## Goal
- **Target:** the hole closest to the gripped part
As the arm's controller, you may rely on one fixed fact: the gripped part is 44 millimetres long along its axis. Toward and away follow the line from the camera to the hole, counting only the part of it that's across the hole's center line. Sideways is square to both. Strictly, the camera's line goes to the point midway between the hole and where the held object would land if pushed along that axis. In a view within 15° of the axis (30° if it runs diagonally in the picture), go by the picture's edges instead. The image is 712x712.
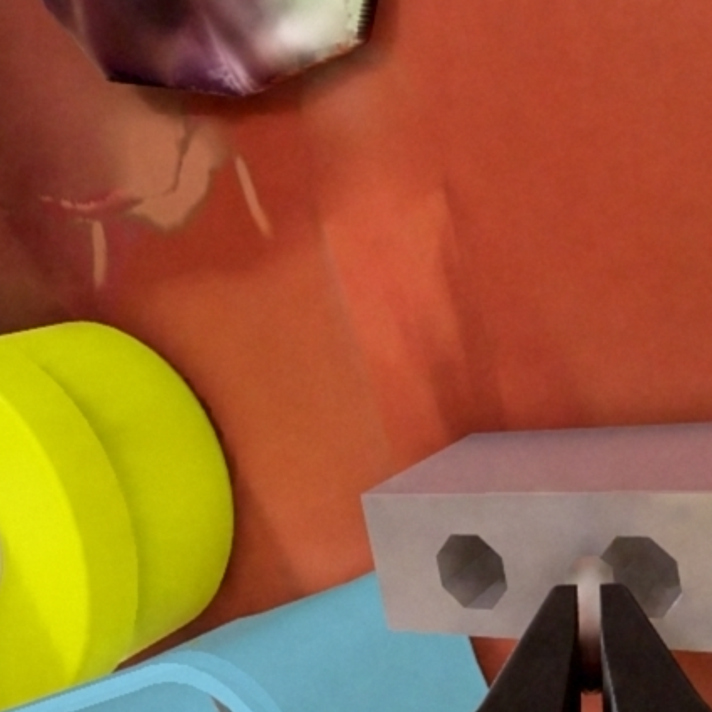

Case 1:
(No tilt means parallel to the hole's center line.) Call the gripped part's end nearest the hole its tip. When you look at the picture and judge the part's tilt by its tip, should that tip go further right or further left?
The tip should go further right.
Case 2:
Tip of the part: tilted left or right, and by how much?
Left by 11°
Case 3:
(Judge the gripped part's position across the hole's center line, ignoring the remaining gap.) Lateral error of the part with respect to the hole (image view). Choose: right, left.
Left
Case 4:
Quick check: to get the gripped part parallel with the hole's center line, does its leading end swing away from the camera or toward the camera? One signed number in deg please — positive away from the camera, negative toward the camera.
-26
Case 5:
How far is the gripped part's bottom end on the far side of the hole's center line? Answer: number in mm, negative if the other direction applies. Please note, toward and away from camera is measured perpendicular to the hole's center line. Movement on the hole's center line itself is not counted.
4.8
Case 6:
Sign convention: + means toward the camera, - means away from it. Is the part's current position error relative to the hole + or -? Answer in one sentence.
The error is -.
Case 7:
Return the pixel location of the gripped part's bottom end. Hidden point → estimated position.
(589, 579)
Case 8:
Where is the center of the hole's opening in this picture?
(639, 577)
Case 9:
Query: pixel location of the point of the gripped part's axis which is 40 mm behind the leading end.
(590, 674)
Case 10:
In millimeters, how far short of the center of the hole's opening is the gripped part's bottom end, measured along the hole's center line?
2.7 mm
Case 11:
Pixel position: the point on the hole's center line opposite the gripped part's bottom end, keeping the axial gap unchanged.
(632, 585)
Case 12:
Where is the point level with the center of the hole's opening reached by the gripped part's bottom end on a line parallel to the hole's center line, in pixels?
(596, 571)
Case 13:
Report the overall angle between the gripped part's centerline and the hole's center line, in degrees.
28°
